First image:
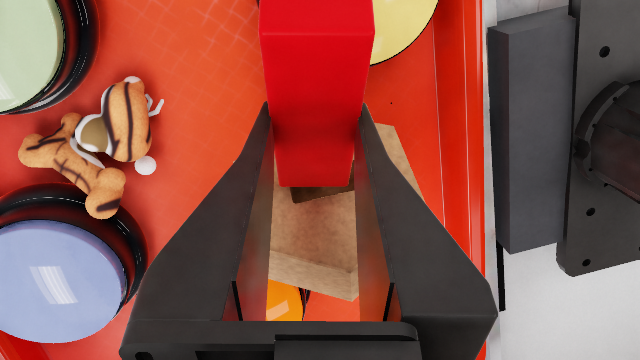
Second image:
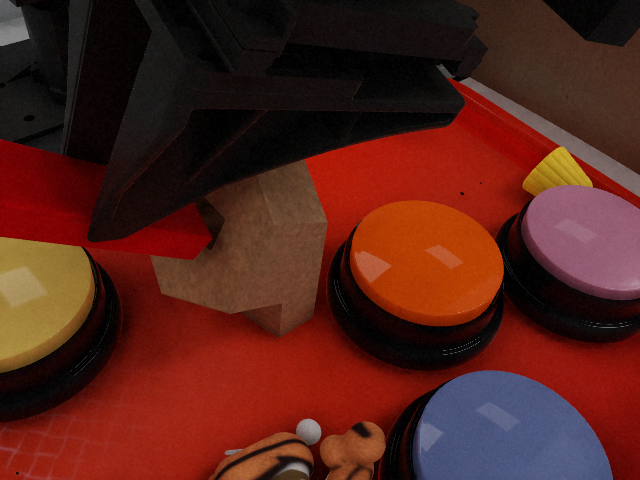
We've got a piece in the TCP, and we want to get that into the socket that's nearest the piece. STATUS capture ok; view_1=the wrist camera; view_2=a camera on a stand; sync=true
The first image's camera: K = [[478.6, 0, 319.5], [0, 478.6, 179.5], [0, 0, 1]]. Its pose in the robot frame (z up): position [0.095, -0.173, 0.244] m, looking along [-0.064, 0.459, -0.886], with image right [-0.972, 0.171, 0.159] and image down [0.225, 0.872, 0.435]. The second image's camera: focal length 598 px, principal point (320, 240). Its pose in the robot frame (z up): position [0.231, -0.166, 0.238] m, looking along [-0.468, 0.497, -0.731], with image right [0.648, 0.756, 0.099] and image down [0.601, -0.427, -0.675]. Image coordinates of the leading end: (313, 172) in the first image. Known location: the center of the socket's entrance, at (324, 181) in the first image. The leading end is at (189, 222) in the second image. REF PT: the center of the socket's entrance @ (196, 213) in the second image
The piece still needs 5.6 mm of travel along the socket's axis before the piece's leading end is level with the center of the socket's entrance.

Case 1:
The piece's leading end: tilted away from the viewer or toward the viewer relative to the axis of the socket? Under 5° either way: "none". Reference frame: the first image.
Away
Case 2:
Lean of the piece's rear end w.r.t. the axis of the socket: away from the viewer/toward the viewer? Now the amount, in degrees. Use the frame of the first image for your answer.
9° toward
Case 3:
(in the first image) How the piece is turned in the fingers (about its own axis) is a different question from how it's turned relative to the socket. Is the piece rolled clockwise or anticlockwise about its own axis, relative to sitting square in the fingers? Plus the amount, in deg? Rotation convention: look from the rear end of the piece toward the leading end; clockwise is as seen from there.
1° anticlockwise
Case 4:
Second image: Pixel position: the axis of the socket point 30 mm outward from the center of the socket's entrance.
(132, 214)
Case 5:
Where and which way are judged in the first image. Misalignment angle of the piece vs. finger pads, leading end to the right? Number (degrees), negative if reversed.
0
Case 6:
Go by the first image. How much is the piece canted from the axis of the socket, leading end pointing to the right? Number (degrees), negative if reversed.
-4
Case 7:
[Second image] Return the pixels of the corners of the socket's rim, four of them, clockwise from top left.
(183, 175), (225, 219), (210, 251), (169, 207)
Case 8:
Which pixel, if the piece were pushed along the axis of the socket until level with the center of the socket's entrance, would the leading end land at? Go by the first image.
(314, 180)
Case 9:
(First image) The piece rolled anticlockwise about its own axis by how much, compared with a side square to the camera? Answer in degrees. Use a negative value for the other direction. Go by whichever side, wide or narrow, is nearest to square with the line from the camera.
2
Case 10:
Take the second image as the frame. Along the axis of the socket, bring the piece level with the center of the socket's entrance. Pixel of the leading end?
(200, 222)
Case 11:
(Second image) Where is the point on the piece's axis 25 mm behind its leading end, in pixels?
(137, 212)
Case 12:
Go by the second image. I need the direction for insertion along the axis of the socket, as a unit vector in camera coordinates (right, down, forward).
[0.62, -0.06, 0.78]
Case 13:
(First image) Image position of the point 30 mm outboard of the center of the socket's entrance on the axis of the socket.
(319, 136)
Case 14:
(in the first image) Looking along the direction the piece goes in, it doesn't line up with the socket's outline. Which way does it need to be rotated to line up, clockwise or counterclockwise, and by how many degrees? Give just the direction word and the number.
counterclockwise 12
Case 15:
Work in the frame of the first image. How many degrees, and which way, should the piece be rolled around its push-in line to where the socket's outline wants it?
12° counterclockwise.
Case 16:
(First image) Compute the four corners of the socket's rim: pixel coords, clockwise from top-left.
(286, 174), (354, 159), (364, 188), (293, 204)
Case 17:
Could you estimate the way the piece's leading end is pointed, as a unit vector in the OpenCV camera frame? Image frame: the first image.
[-0.02, 0.43, 0.90]
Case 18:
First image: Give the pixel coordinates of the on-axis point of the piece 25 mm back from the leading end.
(314, 142)
